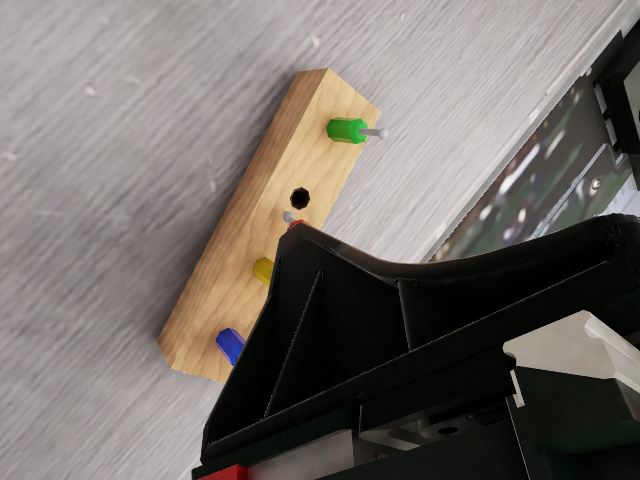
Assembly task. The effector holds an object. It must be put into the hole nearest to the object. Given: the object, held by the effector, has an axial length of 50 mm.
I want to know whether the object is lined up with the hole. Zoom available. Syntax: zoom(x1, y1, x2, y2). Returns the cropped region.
zoom(250, 180, 350, 280)
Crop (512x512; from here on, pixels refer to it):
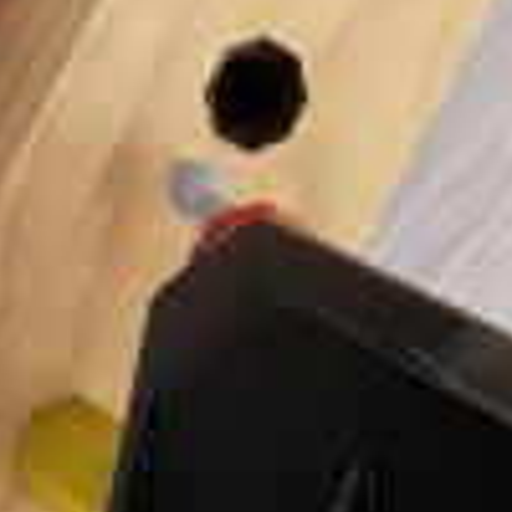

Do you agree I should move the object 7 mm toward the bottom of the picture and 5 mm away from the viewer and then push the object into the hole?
No. That move goes the wrong way. Swing the object's back end 14° toward the top of the picture and 3° away from the viewer, pivoting on its leading end. Shift the object 7 mm toward the top of the picture and 5 mm away from the viewer. Then guide it straight in.

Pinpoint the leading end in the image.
[179, 167]

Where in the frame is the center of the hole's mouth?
[256, 95]

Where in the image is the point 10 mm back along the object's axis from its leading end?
[219, 220]

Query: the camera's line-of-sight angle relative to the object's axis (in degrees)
29°

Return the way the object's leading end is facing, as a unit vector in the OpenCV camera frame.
[-0.36, -0.44, 0.82]

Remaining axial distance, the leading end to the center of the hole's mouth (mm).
2 mm

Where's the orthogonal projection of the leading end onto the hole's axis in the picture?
[270, 100]

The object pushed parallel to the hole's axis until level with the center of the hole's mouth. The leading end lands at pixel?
[165, 161]
